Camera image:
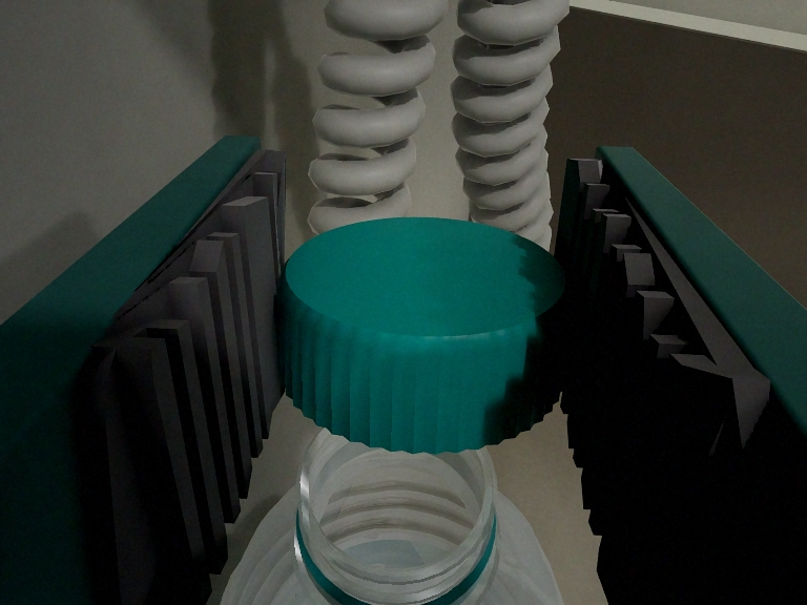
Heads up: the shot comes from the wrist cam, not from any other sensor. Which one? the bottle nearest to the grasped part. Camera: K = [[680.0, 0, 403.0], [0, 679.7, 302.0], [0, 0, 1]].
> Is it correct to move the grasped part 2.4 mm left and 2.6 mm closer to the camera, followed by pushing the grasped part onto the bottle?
Not yet. Swing the grasped part's back end 20.8° closer to the camera, pivoting on its lower end. Then make that move, and guide it straight on.
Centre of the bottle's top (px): (397, 478)
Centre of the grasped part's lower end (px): (421, 361)
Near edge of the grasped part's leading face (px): (419, 454)
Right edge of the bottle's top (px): (499, 483)
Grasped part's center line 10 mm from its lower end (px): (424, 283)
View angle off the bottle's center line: 26.8°
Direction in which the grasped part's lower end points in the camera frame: [-0.02, 0.88, 0.47]
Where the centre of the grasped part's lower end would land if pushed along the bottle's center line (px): (415, 462)
